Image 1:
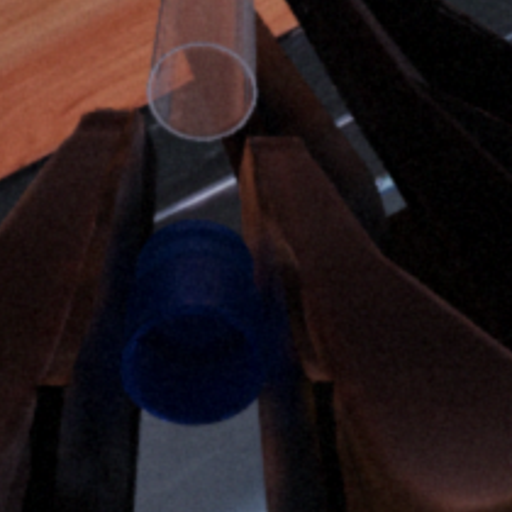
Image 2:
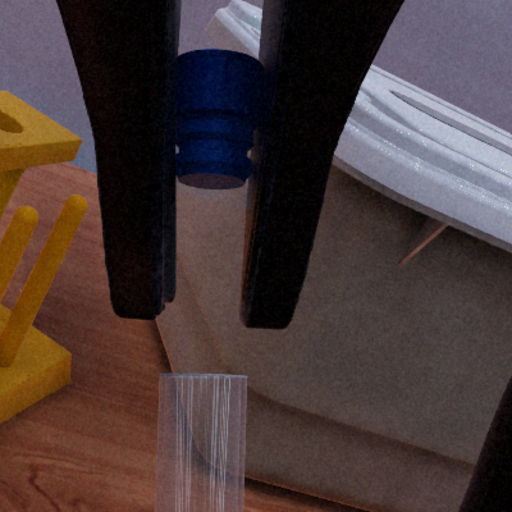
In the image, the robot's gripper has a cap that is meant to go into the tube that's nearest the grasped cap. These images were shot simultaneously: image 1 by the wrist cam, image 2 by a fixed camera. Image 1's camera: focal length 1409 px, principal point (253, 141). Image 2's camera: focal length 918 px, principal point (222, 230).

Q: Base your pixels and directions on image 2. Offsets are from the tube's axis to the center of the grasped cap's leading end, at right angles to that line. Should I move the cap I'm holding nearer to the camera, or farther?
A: I should move it farther.

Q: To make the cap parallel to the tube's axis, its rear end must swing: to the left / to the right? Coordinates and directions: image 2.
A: Left

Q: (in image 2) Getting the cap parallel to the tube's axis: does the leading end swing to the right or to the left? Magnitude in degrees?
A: 2° right
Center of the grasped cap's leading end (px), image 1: (195, 259)
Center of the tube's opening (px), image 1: (201, 92)
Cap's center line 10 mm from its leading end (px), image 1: (194, 321)
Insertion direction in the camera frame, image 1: [0.00, -0.48, 0.88]
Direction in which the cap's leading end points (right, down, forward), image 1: [-0.03, -0.48, 0.88]
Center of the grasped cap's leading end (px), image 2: (211, 181)
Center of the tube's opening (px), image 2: (203, 375)
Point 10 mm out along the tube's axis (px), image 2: (205, 302)
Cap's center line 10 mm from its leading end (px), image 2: (215, 111)
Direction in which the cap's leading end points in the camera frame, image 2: [-0.05, 0.98, -0.19]
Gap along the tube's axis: 26.1 mm
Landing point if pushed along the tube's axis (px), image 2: (205, 374)
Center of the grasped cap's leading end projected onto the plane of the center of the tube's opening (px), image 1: (203, 131)

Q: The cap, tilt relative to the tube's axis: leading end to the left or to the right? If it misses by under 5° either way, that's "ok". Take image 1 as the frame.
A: ok

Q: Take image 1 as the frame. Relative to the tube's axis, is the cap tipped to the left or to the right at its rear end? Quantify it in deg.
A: 2° right

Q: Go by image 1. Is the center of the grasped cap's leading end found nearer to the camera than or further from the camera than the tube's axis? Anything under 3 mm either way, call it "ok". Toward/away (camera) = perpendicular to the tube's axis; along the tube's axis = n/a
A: Further
